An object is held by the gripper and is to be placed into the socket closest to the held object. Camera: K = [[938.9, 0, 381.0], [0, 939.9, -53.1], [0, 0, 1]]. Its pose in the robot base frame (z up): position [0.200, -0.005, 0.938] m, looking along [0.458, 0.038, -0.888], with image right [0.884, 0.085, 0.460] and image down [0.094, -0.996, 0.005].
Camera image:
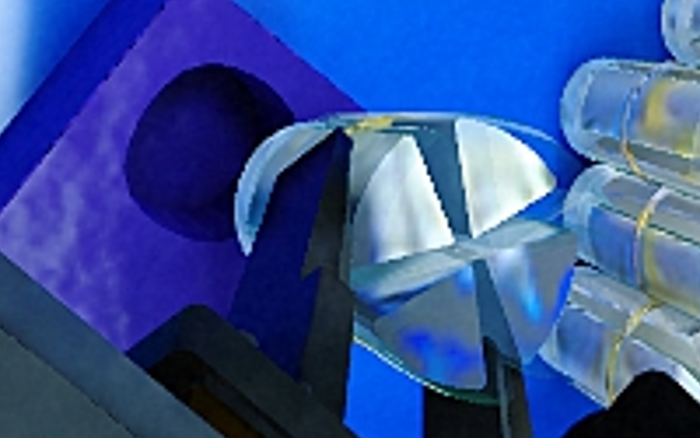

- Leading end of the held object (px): (310, 203)
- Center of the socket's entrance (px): (215, 153)
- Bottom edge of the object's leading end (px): (314, 286)
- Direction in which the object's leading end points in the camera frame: [-0.44, 0.13, 0.89]
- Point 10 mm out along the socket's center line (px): (228, 161)
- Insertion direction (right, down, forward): [-0.46, -0.01, 0.89]
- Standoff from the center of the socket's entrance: 18.7 mm
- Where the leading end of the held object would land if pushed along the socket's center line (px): (280, 184)

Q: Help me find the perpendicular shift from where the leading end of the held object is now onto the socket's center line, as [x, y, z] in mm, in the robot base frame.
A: [-17.1, 7.7, 0.0]

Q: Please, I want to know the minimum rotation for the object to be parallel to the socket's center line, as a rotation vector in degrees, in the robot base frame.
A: [8, 2, 0]

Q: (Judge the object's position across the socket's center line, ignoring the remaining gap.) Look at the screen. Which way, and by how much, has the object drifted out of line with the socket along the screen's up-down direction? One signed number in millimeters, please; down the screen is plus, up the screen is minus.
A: +9.3 mm

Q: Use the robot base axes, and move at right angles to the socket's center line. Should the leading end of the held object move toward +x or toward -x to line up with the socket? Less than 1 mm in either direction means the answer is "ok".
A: -x

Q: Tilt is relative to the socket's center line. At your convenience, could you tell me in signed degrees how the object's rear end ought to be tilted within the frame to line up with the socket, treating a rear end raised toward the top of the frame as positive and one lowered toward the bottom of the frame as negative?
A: -8°

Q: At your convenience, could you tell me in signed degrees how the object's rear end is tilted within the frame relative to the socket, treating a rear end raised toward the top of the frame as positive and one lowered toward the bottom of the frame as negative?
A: +8°
